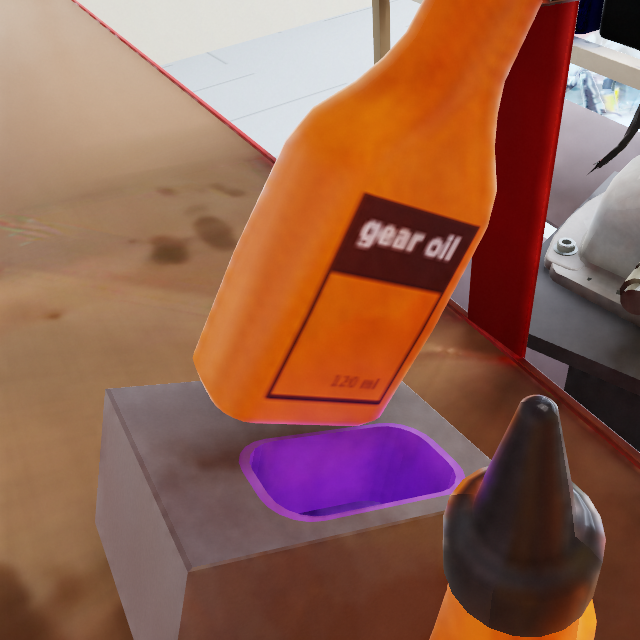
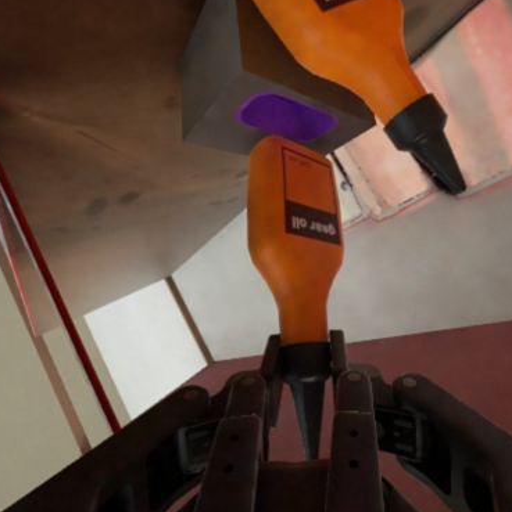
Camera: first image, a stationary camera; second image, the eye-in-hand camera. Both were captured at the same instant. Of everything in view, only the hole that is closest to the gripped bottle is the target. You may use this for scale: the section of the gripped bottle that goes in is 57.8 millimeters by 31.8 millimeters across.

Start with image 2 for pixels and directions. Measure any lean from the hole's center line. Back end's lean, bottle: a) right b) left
b
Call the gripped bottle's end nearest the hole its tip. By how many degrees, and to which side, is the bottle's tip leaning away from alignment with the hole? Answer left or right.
3 degrees, right
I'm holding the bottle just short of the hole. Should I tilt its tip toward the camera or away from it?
Toward the camera.
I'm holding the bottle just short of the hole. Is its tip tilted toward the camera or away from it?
Away from the camera.
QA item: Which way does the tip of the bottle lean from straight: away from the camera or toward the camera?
The tip leans 13° away from the camera.
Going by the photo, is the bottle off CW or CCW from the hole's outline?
It's off 2° CCW.
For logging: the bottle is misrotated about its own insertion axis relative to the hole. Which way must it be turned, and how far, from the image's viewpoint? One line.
clockwise 2 degrees
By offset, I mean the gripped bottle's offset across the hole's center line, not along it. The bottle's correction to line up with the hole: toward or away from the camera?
Toward
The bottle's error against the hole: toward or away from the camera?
Away
